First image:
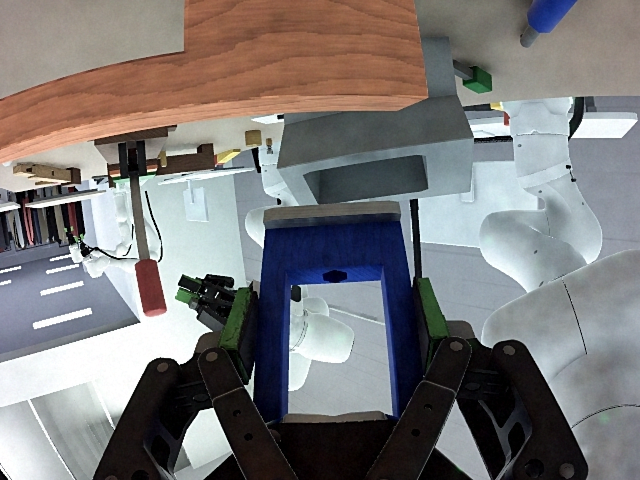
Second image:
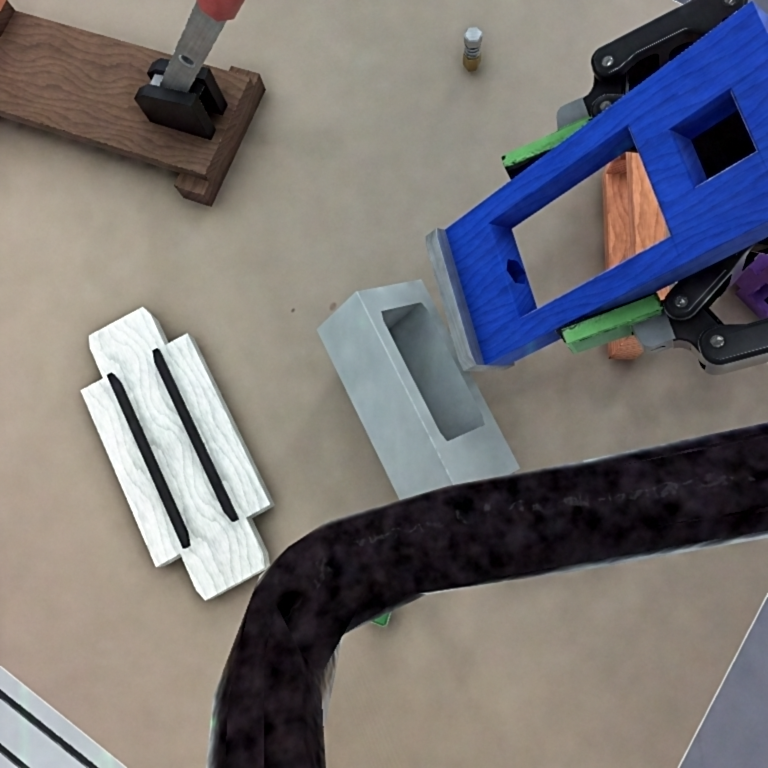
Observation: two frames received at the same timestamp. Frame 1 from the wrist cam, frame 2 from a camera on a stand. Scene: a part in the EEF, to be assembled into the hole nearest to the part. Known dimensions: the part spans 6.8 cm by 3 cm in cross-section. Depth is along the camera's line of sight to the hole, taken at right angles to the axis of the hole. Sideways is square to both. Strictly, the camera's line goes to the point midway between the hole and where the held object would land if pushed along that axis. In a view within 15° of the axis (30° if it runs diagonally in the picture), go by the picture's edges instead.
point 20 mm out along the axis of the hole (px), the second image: (459, 350)

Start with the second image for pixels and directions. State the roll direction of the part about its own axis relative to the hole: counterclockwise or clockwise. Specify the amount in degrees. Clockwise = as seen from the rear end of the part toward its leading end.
13 degrees clockwise
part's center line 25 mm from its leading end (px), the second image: (503, 279)

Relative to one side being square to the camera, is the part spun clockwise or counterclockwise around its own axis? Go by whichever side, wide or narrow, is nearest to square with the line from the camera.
clockwise
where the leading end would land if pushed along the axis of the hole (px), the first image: (334, 179)
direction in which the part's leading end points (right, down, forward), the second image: [-0.62, 0.35, 0.71]

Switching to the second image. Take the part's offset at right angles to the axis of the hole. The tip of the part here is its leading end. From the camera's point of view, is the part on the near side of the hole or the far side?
The far side.

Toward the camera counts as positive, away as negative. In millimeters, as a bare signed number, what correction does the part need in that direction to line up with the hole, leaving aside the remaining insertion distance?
10.7
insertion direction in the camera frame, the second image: [-0.56, 0.41, 0.72]
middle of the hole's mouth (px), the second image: (433, 368)
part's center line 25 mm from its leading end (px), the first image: (334, 262)

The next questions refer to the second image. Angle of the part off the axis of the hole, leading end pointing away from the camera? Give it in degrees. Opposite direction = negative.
-1
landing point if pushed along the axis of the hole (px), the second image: (425, 333)
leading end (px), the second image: (463, 304)
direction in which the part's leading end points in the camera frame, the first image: [-0.01, -0.83, 0.56]

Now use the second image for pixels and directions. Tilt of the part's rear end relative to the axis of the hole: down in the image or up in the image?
down
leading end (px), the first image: (332, 221)
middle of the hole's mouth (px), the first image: (367, 181)
